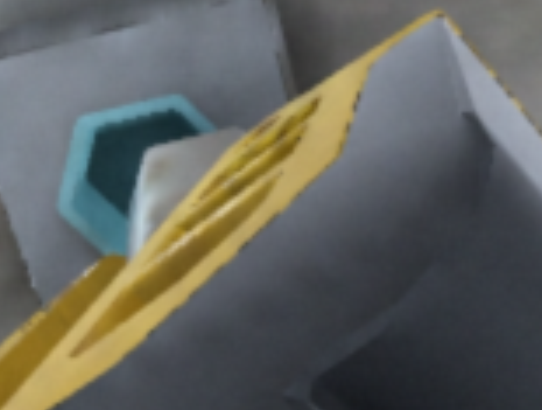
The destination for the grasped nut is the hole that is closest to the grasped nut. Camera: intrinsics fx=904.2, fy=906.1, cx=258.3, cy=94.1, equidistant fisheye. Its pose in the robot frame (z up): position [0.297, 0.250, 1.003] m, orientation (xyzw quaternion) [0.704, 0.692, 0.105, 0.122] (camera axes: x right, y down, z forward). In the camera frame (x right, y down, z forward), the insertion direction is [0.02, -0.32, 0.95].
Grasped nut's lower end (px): [212, 196]
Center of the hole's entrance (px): [153, 190]
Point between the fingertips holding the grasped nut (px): [226, 240]
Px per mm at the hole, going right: 8.5
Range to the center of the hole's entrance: 10.7 cm
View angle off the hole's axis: 26°
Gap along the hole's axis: 5 mm
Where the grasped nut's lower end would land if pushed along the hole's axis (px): [215, 177]
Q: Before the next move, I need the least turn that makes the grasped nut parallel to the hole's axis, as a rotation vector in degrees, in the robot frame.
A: [7, -17, 0]
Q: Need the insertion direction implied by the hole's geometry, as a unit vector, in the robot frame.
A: [0.00, 0.00, -1.00]
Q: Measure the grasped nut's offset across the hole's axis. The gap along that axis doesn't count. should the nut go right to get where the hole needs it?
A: no
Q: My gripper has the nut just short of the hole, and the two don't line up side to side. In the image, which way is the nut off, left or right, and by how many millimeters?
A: Right, 7 mm
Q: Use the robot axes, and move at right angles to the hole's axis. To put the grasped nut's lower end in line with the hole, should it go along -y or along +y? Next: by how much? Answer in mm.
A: 7 mm -y
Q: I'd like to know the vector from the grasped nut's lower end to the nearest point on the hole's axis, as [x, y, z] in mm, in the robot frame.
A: [1.6, -7.4, 0.0]
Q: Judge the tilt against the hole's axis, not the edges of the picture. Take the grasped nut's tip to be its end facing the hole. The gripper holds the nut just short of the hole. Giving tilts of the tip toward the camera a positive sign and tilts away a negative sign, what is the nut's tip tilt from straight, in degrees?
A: +15°
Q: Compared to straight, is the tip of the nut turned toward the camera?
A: Yes
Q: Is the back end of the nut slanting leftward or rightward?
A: It slants rightward.
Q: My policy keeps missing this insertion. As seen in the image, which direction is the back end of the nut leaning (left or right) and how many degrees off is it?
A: Right, 11 degrees
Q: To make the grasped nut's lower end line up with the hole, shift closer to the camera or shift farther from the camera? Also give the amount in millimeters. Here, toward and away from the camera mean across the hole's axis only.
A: 3 mm farther
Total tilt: 18°
